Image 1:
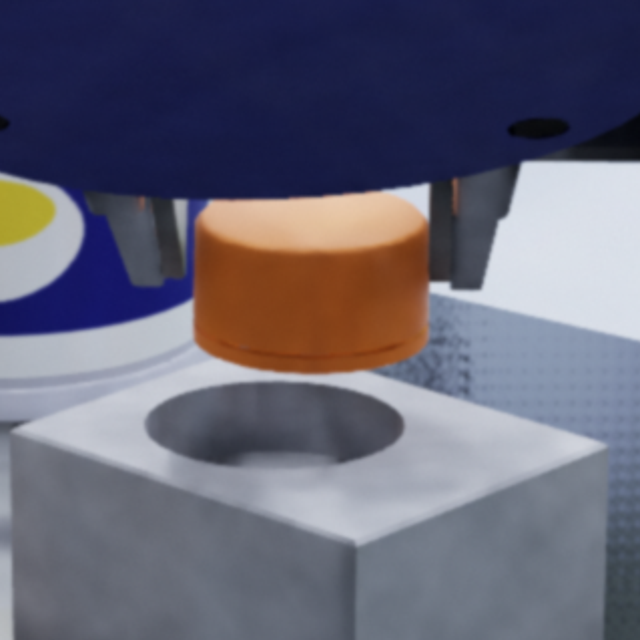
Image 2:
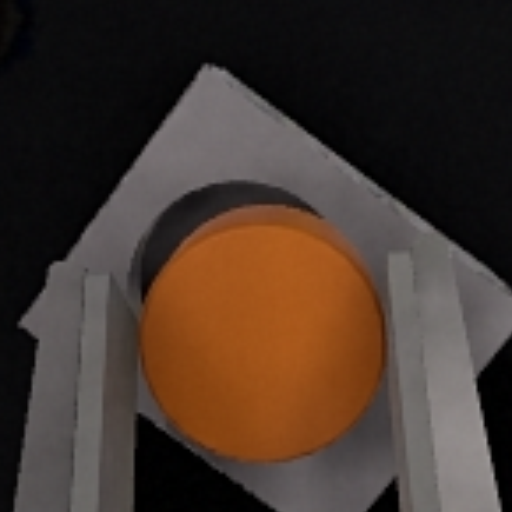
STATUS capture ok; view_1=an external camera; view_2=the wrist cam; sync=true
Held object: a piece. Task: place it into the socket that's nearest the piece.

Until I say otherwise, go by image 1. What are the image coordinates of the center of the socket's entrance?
(274, 424)
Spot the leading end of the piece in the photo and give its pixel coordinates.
(310, 338)
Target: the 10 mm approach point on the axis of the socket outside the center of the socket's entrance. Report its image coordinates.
(274, 355)
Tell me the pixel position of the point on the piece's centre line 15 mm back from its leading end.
(311, 234)
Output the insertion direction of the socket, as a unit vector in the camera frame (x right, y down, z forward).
[0.00, 0.94, 0.33]
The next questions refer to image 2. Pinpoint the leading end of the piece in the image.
(267, 314)
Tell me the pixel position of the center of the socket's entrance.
(239, 293)
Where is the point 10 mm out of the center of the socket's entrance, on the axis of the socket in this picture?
(234, 307)
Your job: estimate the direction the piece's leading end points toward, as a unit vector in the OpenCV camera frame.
[0.04, -0.15, 0.99]
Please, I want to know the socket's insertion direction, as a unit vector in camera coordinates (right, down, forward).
[0.04, -0.15, 0.99]
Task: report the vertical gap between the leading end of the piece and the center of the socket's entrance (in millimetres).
12.8 mm
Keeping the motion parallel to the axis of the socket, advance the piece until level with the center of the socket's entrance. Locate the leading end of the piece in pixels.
(271, 296)
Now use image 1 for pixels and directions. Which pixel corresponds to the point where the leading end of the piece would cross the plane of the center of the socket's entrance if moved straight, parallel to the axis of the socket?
(310, 426)
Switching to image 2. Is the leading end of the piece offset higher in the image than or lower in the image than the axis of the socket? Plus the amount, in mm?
Lower, 0.4 mm
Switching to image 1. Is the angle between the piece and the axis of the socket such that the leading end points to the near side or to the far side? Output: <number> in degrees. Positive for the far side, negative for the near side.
-0.1
